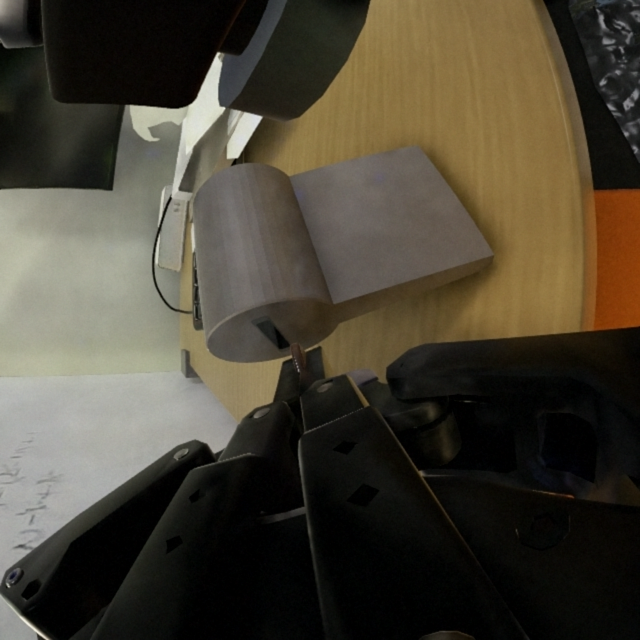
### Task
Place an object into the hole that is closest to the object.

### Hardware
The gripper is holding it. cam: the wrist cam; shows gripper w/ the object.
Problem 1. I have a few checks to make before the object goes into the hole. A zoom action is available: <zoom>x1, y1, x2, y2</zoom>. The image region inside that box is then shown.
<zoom>250, 280, 360, 390</zoom>
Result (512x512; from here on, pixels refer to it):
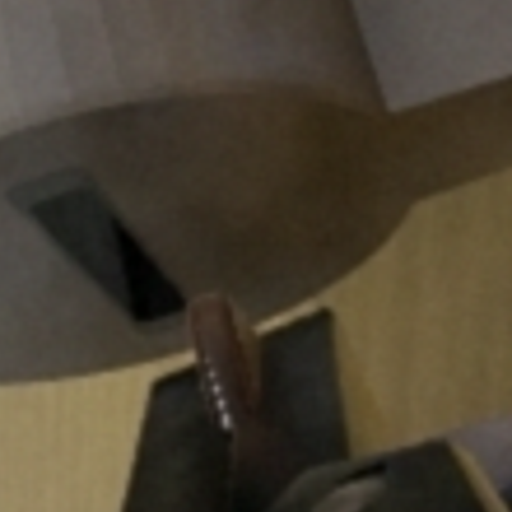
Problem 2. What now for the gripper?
Shift the object 7 mm to the left and 3 mm nearer to the camera. Then guide it straight in.
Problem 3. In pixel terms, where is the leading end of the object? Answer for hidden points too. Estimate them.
(236, 334)
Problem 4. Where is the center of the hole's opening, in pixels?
(116, 262)
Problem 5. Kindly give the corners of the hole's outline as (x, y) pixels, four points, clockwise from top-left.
(23, 206), (88, 184), (191, 307), (138, 325)
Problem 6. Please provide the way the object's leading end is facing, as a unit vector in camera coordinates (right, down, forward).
[-0.28, -0.87, 0.42]
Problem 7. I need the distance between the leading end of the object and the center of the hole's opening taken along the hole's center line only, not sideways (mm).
6 mm
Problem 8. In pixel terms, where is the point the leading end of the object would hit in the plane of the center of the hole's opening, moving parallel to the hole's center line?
(214, 253)
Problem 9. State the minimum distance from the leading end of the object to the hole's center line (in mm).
7 mm
